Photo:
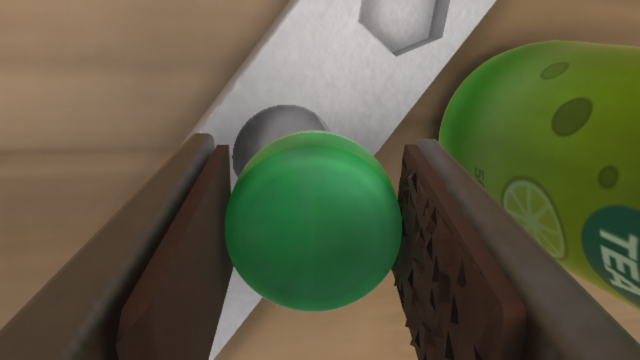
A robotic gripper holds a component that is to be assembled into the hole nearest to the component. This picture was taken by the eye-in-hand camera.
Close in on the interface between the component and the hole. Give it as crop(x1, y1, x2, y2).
crop(120, 10, 400, 290)
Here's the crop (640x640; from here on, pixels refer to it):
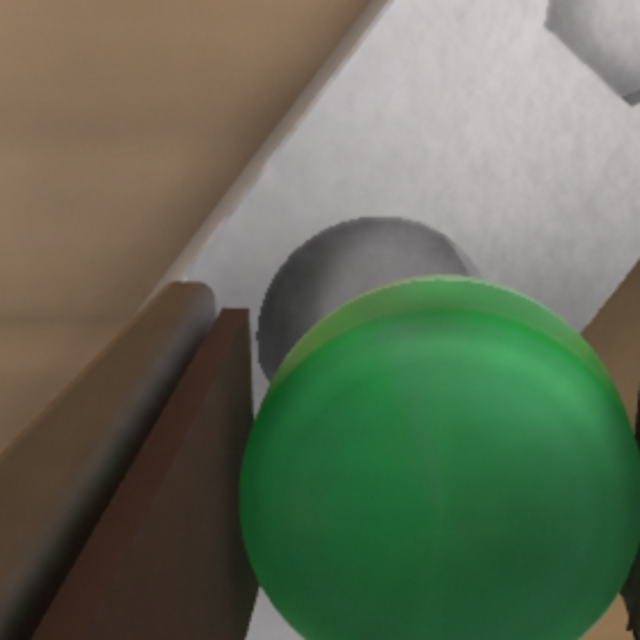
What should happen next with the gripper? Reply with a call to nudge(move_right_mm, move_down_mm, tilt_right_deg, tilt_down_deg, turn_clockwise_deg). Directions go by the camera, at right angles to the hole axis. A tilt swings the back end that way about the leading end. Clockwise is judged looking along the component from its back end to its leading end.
nudge(3.9, 2.6, 14, 0, 0)
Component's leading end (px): (442, 446)
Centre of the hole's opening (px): (379, 337)
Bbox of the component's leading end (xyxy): [267, 274, 616, 603]
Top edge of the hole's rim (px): (376, 216)
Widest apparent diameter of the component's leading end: 350 px
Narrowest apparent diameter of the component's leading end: 329 px
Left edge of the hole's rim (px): (256, 344)
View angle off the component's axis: 19°
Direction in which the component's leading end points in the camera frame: [-0.01, -0.28, 0.96]
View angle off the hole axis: 17°
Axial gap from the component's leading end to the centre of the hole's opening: 50.7 mm
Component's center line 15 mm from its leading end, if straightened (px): (491, 512)
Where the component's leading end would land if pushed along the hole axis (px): (347, 319)
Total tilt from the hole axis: 14°
